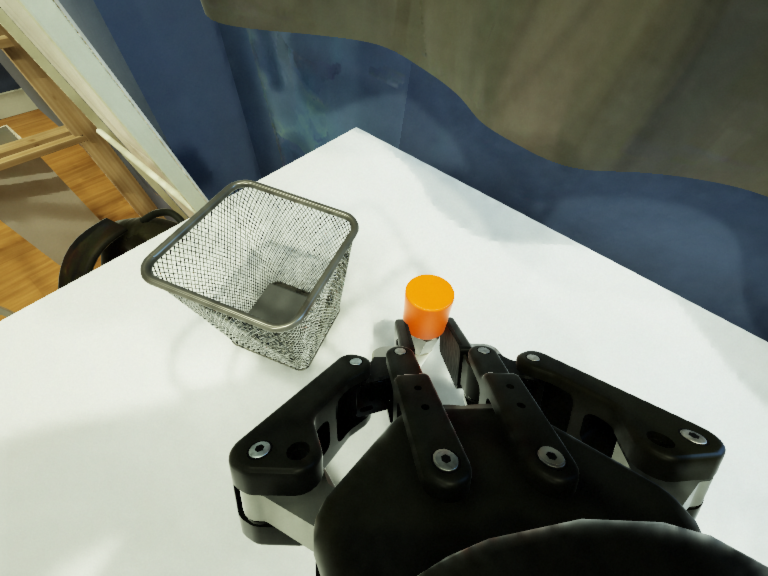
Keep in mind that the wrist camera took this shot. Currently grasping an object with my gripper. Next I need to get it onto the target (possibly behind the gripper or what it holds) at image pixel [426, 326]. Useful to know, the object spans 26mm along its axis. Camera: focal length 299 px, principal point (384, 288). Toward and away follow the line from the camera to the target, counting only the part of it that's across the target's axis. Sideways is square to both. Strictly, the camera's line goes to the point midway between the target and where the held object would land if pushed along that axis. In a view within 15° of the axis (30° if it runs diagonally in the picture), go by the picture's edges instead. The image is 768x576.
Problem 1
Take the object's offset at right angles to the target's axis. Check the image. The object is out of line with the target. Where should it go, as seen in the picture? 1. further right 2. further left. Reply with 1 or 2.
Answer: 1

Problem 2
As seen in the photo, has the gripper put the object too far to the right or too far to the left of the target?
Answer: It has put it too far to the left.

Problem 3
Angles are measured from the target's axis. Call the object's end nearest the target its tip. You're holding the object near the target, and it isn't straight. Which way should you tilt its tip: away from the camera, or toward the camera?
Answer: away

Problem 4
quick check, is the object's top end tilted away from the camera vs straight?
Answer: yes

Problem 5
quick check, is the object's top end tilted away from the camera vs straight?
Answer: yes

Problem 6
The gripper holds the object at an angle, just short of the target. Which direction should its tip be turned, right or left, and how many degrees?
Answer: Left, 8 degrees
